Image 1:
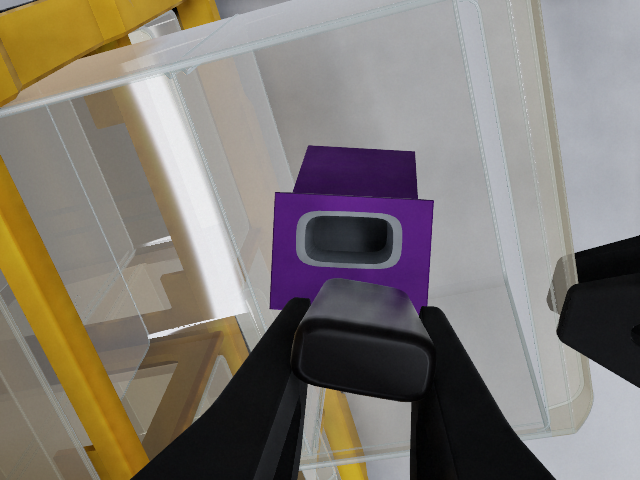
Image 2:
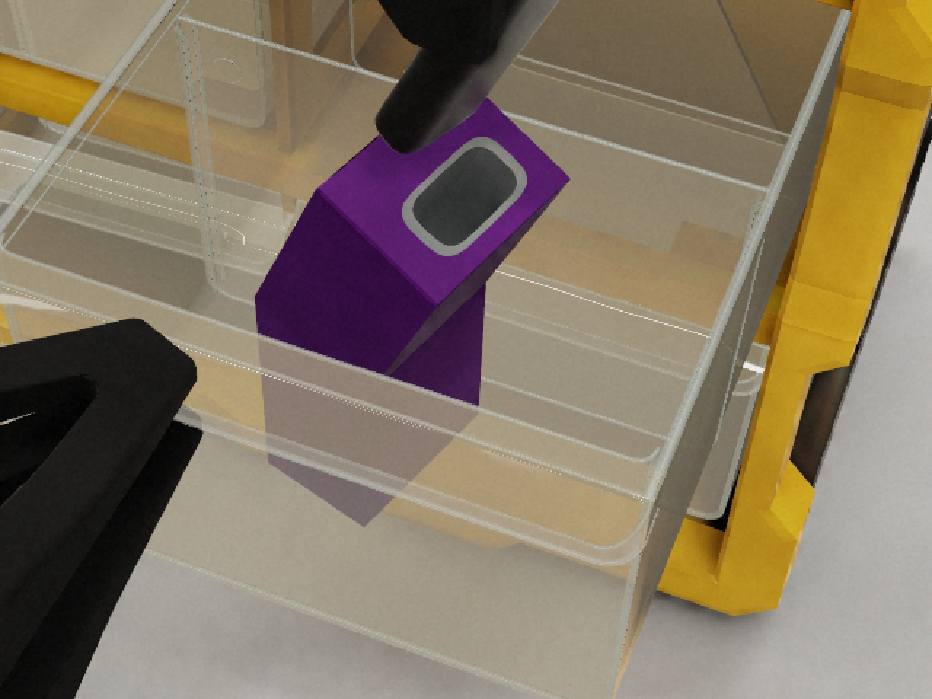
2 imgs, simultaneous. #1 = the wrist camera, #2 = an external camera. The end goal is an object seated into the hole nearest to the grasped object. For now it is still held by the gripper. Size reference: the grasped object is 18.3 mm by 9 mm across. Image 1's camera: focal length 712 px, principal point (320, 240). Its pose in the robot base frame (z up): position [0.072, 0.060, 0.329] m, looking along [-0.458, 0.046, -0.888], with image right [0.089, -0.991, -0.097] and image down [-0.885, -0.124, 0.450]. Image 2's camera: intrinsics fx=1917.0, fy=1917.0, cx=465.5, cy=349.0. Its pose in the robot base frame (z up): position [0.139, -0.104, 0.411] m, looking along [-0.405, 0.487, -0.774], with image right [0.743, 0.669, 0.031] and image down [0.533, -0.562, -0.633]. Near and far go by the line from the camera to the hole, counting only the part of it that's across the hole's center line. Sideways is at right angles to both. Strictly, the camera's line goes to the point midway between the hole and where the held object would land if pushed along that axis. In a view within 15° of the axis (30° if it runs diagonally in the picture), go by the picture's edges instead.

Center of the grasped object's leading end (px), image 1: (364, 303)
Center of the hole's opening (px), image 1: (348, 239)
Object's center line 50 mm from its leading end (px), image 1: (363, 349)
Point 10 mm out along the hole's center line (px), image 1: (348, 242)
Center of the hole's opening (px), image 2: (465, 195)
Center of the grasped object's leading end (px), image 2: (424, 115)
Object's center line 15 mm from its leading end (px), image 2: (457, 68)
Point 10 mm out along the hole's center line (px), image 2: (485, 167)
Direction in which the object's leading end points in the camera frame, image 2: [-0.35, 0.36, 0.87]
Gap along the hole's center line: 0.014 m
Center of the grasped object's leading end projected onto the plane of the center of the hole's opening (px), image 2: (397, 158)
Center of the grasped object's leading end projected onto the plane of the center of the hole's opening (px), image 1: (363, 293)
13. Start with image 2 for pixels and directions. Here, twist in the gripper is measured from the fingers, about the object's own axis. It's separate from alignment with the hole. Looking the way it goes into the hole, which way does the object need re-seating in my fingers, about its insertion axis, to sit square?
Counterclockwise
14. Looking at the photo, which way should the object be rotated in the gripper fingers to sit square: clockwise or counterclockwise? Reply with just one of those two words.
counterclockwise
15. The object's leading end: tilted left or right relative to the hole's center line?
Left
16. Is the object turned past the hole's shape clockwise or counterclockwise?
clockwise
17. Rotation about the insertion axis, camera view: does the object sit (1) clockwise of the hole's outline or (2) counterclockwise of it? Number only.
1
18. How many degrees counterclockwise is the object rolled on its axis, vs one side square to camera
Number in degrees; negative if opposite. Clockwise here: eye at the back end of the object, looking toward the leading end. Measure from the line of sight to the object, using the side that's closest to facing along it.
-18.5
